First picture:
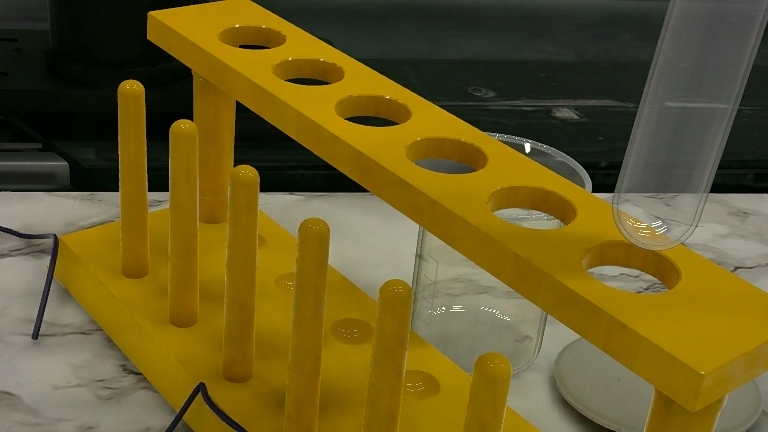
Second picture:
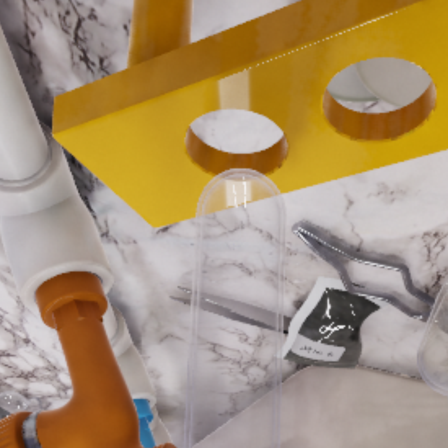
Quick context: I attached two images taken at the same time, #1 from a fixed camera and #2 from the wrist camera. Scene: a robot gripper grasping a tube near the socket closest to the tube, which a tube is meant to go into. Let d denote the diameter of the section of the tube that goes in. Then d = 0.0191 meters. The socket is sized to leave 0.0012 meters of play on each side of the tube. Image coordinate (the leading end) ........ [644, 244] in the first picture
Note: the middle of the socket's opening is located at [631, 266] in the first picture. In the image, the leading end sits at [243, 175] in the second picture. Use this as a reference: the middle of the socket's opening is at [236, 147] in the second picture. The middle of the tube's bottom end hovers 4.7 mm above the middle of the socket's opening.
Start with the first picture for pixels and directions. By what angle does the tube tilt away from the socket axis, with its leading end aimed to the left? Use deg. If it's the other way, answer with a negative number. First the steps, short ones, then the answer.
Leading end at [644, 244]
50 mm back along its center line: [710, 35]
If it were straight, that would be at [695, 35]
The difference has a component of 15.2 px to the right
At about 5.03 px/mm, that's 15.2 / 5.03 = 3.0 mm
Its tail end leans asin(3.0 / 50) = 3° that way, so its leading end points to the left
So: +3
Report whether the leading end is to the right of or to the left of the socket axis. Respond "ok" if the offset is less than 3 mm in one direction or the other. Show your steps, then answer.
Leading end at [644, 244], socket at [631, 266]
Gap along the axis ≈ 4.7 mm
Pushed straight in, it lands at [640, 261]
Its miss has a component of 8.1 px to the right
Scale that way ≈ 4.5 px/mm
Offset = 8.1 / 4.5 = 1.8 mm
So: ok
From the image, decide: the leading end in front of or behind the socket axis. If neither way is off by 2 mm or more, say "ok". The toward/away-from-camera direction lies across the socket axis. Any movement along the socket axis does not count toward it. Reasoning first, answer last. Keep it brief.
The first picture: leading end at [644, 244], socket at [631, 266]
The second picture: leading end at [243, 175], socket at [236, 147]
Let g be the gap along the axis, d the offset away from the first picture's camera, and s the offset to the right in the first picture
s ≈ 1.8 mm
In the first picture it looks 5.5 mm out along the axis: 0.87 g + 0.49 d = 5.5
In the second picture it looks 1.9 mm across the axis (right is positive): 0.9 d - 0.43 s = 1.9
Solving: g = 4.6 mm, d = 3.0 mm
So: Behind
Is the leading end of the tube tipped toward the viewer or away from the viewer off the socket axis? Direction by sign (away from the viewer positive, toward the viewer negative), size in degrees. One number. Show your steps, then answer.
If it were straight, the tube would be seen about 62° from end-on
It's seen about 64° from end-on
Its tail end leans 64 - 62 = 2° away from the viewer, so its leading end points toward the viewer
So: -2
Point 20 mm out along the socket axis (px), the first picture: [649, 188]
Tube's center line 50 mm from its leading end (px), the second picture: [233, 398]
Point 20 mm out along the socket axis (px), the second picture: [232, 230]
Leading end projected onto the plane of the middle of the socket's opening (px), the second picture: [244, 156]
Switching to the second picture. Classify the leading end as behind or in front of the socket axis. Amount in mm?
Behind, 2.9 mm
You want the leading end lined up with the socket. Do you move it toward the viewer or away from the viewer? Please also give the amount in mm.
Toward, 2.9 mm
